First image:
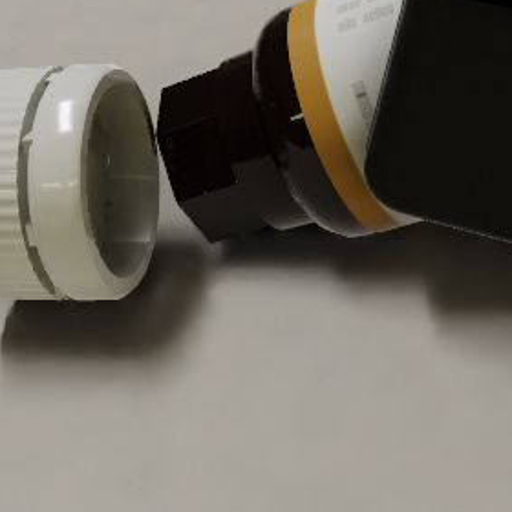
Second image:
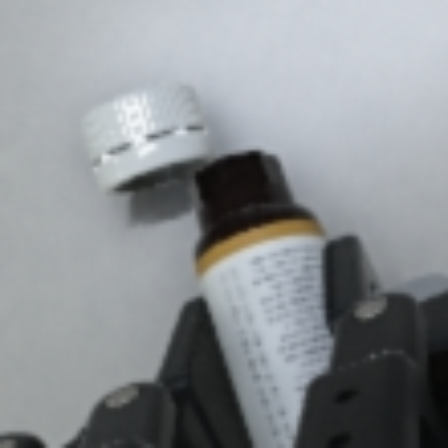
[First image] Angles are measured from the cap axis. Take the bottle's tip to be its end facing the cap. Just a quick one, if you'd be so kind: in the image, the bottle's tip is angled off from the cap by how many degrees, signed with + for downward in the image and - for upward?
+15°

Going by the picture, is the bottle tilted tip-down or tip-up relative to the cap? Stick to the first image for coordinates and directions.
tip-down

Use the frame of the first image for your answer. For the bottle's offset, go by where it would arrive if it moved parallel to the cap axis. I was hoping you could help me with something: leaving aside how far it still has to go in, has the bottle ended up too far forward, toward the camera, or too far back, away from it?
back

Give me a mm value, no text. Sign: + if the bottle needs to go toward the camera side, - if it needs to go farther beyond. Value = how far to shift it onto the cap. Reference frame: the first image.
13.0

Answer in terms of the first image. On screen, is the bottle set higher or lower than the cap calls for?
higher

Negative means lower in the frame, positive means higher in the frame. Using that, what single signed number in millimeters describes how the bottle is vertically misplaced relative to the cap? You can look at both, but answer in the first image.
+1.5 mm

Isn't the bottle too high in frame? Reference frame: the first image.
Yes

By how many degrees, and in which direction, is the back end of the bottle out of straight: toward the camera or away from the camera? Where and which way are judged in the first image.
7°, toward the camera

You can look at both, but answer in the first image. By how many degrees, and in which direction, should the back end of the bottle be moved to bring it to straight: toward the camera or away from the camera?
7°, away from the camera
